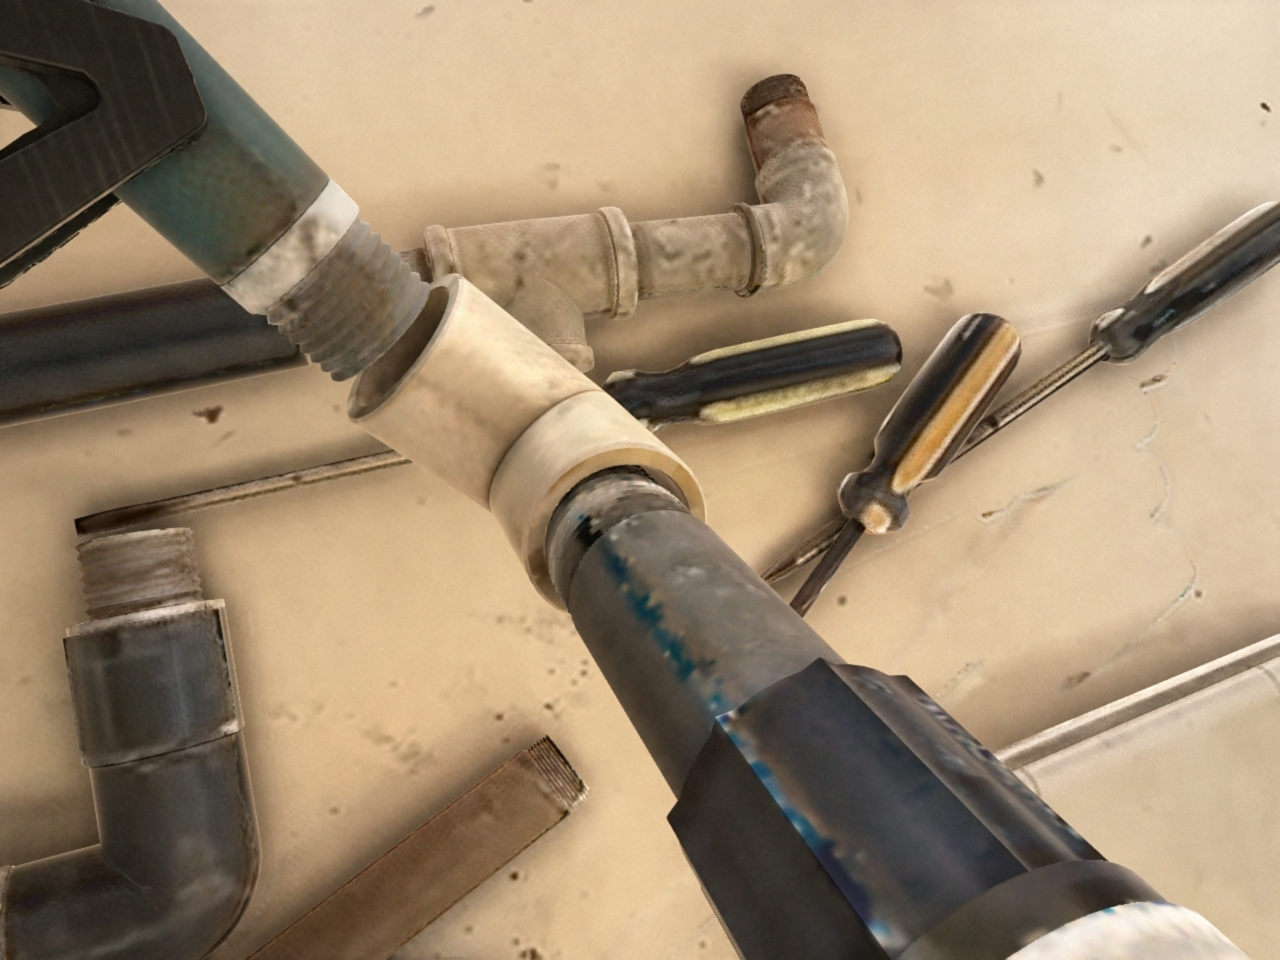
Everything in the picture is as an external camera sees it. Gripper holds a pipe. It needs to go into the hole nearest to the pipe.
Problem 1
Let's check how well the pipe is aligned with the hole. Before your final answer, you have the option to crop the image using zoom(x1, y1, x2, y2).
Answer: zoom(130, 30, 600, 500)
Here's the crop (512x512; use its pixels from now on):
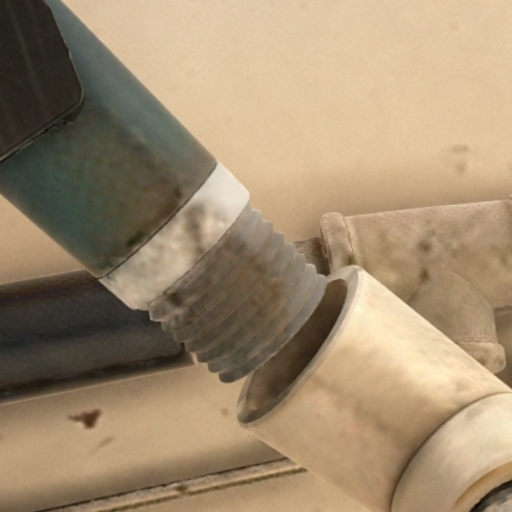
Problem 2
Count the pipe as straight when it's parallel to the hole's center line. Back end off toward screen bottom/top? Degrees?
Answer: Toward screen top, 8°
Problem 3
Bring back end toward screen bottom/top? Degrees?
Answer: Toward screen bottom, 8°
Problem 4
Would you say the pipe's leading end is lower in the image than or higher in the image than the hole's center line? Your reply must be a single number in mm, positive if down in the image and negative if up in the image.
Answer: 0
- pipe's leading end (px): x=274, y=329
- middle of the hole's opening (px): x=296, y=343
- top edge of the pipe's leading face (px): x=325, y=277
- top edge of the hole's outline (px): x=342, y=281
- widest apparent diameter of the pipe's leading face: 148 px
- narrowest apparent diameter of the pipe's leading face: 36 px
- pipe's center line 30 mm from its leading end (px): x=90, y=155
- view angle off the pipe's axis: 77°
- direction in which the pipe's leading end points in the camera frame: [0.60, 0.62, 0.51]
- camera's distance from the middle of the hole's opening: 14.5 cm
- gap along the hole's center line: 3 mm
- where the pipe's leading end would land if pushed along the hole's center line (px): x=295, y=344
